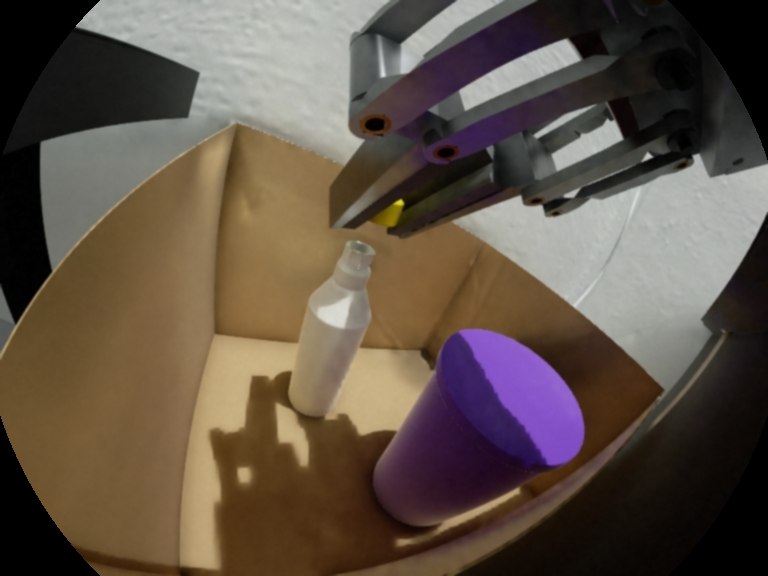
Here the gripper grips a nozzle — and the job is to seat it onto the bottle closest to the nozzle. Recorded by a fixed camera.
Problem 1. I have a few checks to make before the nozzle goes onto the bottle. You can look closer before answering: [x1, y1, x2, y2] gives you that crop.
[330, 190, 430, 290]
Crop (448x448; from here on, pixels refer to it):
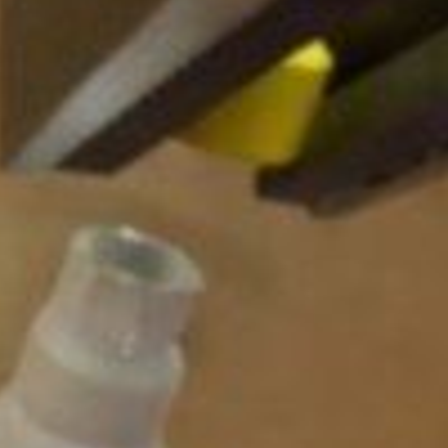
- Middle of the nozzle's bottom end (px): [202, 125]
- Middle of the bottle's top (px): [138, 257]
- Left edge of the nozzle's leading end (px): [110, 92]
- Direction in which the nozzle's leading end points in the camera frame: [-0.35, 0.82, 0.46]
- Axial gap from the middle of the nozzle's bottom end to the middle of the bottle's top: 17.5 mm
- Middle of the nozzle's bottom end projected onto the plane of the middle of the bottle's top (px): [148, 275]

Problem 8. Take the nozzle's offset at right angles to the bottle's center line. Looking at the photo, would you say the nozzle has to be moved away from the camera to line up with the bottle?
Yes

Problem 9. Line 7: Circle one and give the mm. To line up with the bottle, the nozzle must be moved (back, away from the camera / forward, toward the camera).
Back, away from the camera, 4.1 mm
